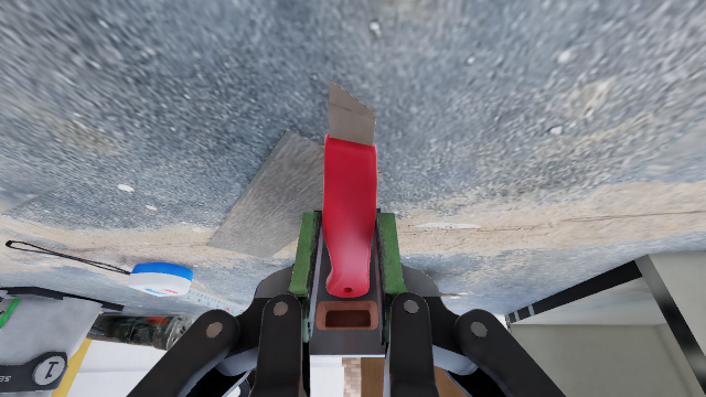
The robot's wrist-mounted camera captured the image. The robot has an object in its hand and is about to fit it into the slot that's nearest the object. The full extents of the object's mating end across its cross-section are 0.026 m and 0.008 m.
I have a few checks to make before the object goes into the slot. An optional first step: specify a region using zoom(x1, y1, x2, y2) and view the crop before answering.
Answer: zoom(230, 210, 410, 390)
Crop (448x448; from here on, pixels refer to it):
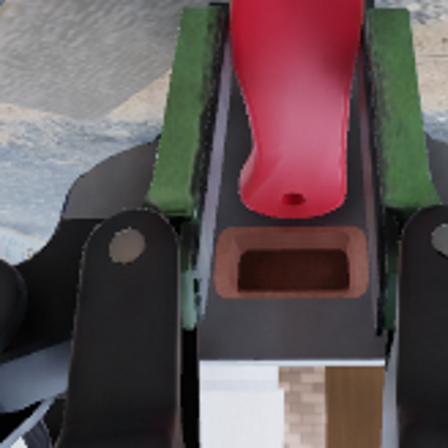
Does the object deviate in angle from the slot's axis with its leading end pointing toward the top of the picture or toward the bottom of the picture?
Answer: Down
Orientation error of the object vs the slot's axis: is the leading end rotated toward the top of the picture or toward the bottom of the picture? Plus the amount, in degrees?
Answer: Down, 9 deg
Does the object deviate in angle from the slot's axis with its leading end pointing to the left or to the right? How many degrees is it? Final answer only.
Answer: Left, 1 deg
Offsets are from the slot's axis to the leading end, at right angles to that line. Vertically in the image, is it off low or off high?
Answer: High
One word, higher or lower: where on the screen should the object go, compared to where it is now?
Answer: lower
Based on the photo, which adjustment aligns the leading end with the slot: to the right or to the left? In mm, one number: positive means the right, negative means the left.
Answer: -0.2
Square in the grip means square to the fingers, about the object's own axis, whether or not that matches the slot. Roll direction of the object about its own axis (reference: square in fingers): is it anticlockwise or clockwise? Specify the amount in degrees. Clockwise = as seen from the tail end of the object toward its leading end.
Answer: 0 deg
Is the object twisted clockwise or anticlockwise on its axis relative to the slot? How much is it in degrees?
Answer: 0 deg
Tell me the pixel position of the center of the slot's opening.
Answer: [291, 261]
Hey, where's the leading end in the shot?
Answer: [292, 205]
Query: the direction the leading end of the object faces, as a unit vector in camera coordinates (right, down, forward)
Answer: [-0.01, 0.65, 0.76]
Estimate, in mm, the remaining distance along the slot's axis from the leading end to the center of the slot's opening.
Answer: Unclear when looking along the axis: roughly 0 to 17 mm. A side view would settle it.
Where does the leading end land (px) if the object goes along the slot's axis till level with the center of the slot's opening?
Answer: [292, 208]
